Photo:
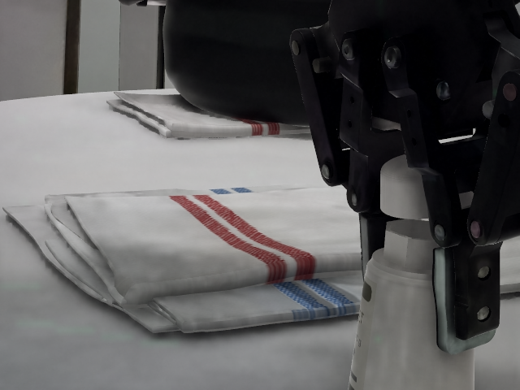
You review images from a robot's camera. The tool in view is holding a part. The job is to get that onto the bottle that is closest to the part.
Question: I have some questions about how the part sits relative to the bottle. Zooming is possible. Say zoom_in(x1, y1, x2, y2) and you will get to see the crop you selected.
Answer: zoom_in(340, 110, 510, 280)
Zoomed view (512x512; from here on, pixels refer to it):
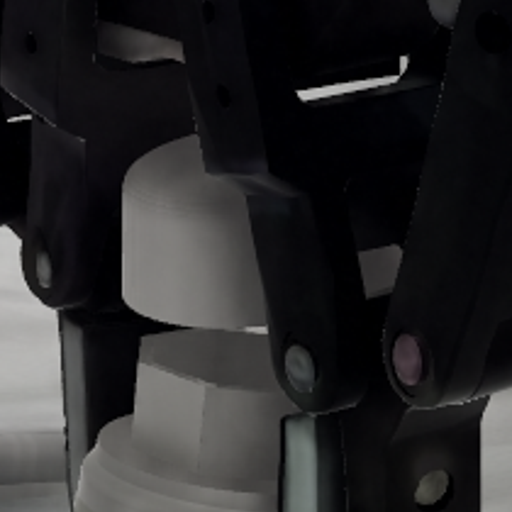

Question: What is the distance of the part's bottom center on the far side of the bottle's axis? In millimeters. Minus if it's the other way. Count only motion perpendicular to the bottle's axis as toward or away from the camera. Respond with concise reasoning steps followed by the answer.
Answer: Bottom at (270, 272), bottle at (254, 359)
Gap along the axis ≈ 10.0 mm
Pushed straight on, it lands at (262, 356)
Its miss has a component of 3.4 px to the far side
Scale that way ≈ 2.33 px/mm
Offset = 3.4 / 2.33 = 1.5 mm
Answer: 1.5

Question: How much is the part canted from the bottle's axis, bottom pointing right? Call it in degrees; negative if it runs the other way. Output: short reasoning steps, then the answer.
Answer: Bottom at (270, 272)
10 mm back along its center line: (260, 190)
If it were straight, that would be at (278, 187)
The difference has a component of 17.8 px left
At about 8.93 px/mm, that's 17.8 / 8.93 = 2.0 mm
Its top leans asin(2.0 / 10) = 12° that way, so its bottom points right
Answer: 12

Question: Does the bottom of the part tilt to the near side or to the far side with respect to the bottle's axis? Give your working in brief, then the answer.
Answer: If it were straight, the part would be seen about 76° from end-on
It's seen about 69° from end-on
Its top leans 76 - 69 = 7° to the near side, so its bottom points to the far side
Answer: Far side

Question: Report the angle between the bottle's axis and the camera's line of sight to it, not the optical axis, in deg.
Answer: 75

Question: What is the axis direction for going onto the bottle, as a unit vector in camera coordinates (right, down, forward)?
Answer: [-0.05, 0.97, 0.25]

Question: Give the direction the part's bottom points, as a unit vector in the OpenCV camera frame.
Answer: [0.16, 0.93, 0.33]

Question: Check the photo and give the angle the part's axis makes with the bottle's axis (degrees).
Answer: 14
